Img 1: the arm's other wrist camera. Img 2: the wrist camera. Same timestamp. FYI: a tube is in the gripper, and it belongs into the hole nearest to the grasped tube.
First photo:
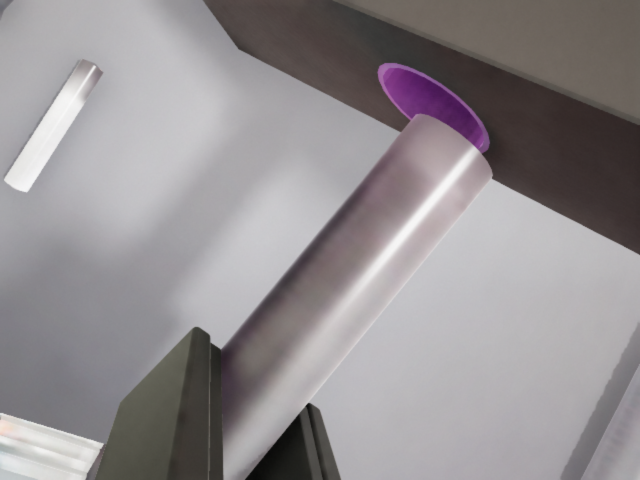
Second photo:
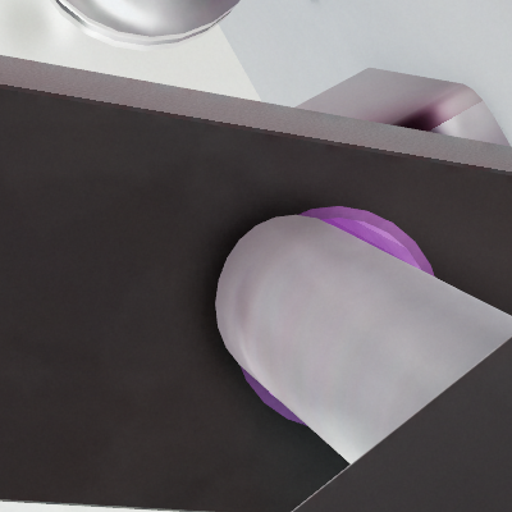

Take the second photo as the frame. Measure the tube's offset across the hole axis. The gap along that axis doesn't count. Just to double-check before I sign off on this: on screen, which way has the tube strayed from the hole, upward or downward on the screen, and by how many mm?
Upward, 4.1 mm

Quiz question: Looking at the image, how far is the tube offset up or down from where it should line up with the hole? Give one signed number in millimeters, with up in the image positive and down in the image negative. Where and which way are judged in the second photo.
+4.1 mm

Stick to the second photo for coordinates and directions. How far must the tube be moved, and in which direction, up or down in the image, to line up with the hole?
4.1 mm down

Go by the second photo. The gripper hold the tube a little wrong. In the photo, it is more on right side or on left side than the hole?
Left side

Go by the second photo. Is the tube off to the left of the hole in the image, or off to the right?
It's off to the left.

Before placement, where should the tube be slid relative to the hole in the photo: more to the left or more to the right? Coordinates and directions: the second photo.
It should be slid more to the right.

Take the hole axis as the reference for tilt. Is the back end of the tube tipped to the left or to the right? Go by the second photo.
right

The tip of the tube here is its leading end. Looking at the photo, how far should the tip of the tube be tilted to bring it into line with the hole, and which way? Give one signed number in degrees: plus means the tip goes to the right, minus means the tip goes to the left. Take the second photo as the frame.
4.0°
